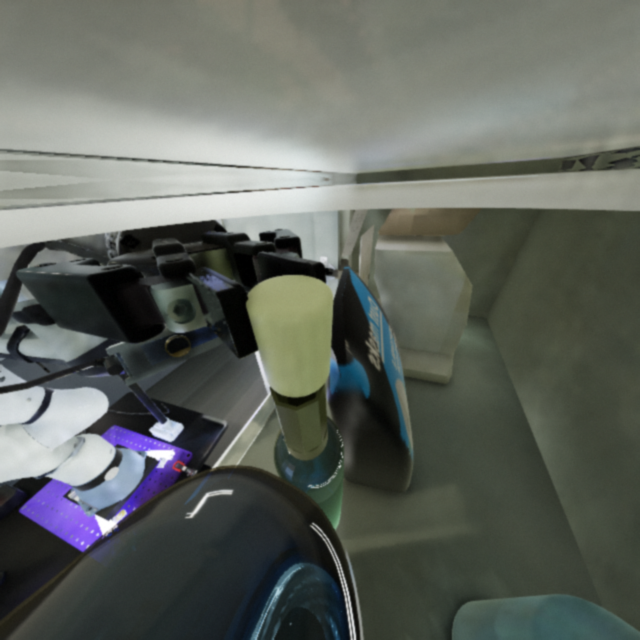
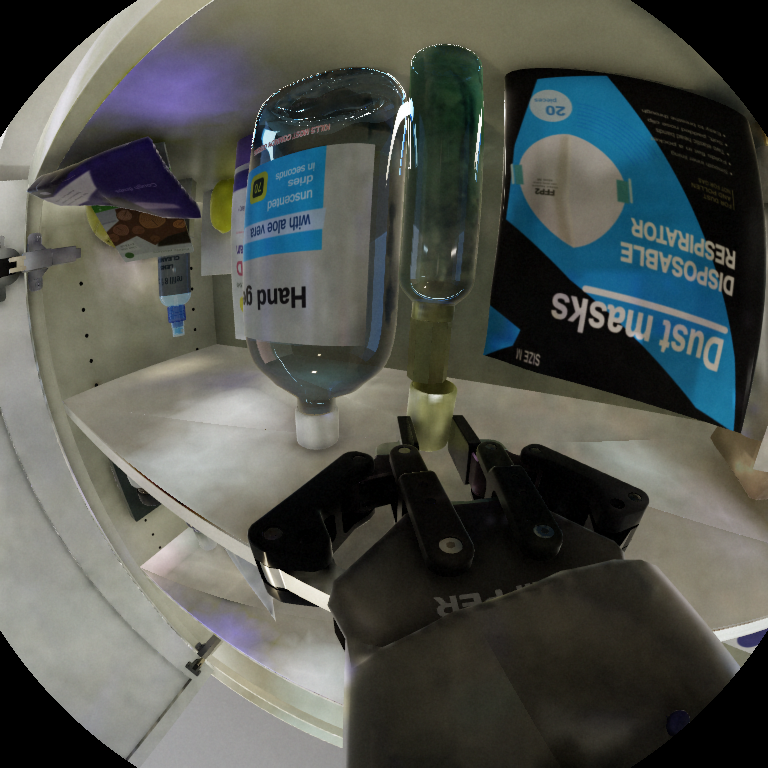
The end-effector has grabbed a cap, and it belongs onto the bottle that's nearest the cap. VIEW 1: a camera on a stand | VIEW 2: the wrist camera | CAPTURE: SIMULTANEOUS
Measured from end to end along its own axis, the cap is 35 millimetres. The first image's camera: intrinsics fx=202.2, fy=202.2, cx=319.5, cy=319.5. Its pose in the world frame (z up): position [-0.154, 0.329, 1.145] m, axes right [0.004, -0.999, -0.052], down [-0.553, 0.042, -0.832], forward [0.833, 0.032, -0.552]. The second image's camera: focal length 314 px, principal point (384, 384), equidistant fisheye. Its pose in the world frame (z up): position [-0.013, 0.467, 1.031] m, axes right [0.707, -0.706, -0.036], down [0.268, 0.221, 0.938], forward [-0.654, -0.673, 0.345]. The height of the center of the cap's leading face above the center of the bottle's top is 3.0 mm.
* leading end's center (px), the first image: (298, 369)
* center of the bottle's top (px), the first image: (297, 384)
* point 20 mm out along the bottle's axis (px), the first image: (290, 344)
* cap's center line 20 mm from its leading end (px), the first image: (294, 329)
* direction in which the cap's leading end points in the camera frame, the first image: [-0.01, 0.80, 0.60]
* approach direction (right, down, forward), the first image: [0.05, 0.83, 0.55]
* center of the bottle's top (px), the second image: (426, 377)
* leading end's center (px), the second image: (433, 385)
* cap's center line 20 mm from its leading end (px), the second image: (430, 418)
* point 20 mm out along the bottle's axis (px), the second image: (423, 412)
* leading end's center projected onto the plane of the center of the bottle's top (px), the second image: (434, 379)
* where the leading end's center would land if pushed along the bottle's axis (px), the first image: (299, 374)
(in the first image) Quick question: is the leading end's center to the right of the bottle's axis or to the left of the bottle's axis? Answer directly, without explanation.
right
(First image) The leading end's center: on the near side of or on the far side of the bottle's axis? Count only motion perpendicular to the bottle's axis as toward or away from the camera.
far side
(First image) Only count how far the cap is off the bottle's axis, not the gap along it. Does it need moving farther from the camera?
No.
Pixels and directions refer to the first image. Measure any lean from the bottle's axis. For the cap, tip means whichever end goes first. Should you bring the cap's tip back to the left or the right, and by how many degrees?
The right, 3°
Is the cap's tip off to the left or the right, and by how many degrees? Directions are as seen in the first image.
The left, 3°
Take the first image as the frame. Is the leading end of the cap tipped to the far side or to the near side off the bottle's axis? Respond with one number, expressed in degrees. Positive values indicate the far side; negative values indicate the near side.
4
